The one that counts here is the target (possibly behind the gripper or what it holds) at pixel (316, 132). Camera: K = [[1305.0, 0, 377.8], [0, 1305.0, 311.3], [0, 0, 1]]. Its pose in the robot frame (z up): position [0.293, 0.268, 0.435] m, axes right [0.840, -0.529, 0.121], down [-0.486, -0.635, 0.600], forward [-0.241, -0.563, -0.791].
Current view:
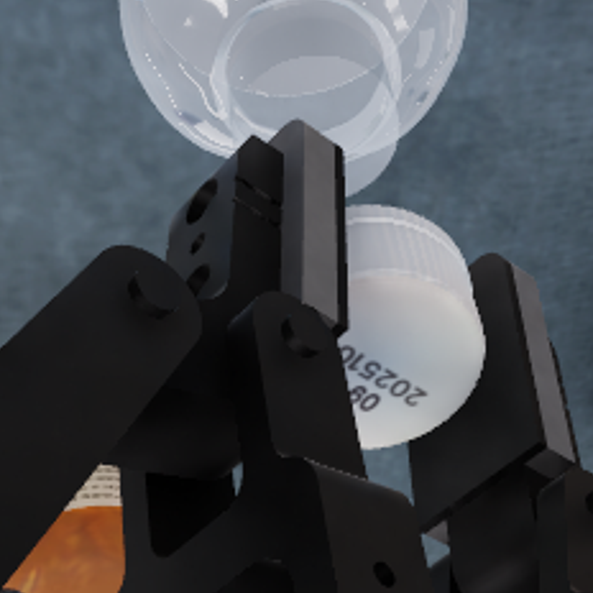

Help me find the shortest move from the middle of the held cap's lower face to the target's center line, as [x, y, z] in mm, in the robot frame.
[2.8, 10.6, 0.0]
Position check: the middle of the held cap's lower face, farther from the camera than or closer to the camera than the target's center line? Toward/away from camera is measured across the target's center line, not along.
farther
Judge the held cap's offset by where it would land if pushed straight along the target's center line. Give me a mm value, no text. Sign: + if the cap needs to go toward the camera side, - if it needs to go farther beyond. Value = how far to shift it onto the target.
10.8
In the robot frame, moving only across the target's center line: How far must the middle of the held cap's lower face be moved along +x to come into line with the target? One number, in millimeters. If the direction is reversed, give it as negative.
2.8
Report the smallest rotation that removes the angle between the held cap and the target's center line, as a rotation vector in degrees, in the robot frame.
[0, -2, 0]
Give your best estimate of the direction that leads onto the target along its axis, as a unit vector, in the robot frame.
[0.00, 0.00, -1.00]
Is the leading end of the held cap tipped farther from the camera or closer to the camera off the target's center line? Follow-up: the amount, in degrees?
1° farther
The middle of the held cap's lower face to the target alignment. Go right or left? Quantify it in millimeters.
1.9 mm left
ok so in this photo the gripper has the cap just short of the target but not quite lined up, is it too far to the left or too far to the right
too far to the right
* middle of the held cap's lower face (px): [359, 300]
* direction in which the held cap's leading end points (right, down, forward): [-0.15, -0.58, 0.80]
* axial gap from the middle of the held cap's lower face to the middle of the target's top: 28.2 mm
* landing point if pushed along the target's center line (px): [339, 190]
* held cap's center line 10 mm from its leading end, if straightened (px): [367, 345]
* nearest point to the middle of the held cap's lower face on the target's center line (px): [334, 237]
